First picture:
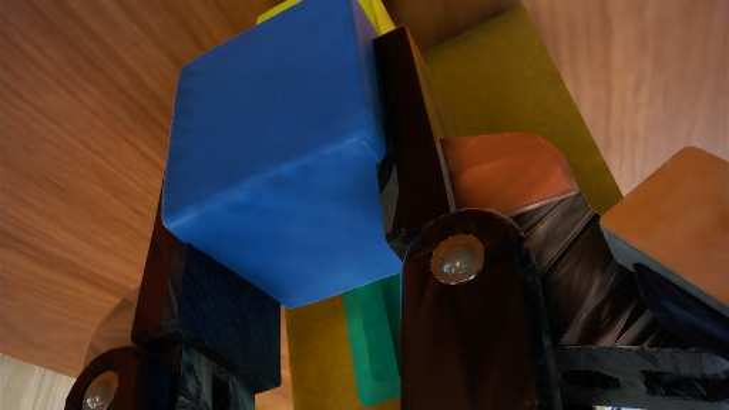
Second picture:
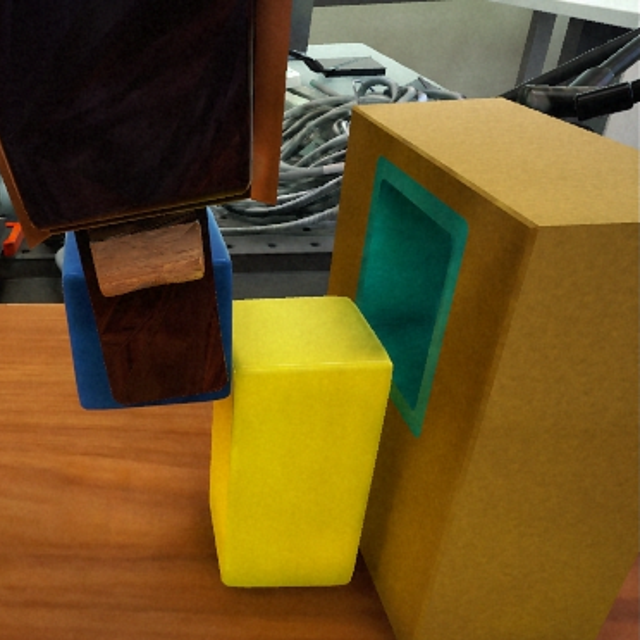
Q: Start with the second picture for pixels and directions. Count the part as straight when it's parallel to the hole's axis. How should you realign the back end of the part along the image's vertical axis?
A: Tilt it up
